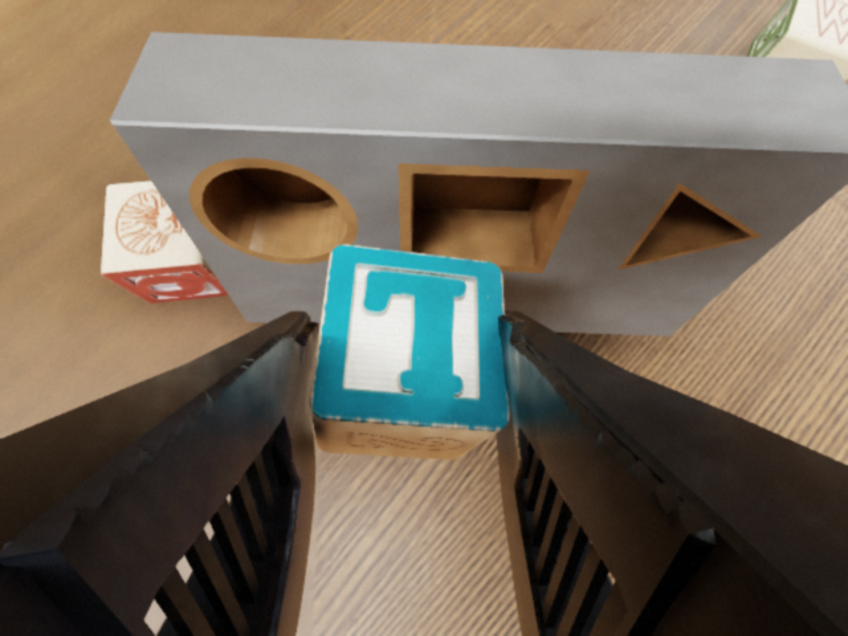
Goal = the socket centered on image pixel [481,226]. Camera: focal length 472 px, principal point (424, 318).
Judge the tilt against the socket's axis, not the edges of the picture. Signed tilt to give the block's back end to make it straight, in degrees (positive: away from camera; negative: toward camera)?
-2°
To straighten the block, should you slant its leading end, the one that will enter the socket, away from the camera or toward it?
away
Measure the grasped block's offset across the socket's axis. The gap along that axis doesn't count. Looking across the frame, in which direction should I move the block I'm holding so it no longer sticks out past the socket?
To the right.
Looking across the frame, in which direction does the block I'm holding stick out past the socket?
To the left.
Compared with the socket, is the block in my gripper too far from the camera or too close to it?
It's too close to the camera.
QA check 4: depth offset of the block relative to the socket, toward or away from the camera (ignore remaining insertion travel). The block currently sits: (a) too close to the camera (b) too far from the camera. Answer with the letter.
a
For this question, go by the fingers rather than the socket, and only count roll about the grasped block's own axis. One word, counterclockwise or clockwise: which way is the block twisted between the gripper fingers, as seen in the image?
clockwise
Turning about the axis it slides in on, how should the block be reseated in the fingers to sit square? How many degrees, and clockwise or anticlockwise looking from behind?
9 degrees anticlockwise
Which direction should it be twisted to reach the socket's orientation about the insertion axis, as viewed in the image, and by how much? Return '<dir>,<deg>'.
counterclockwise,8
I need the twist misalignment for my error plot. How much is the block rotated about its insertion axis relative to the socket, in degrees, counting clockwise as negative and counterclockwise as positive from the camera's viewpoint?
-8°
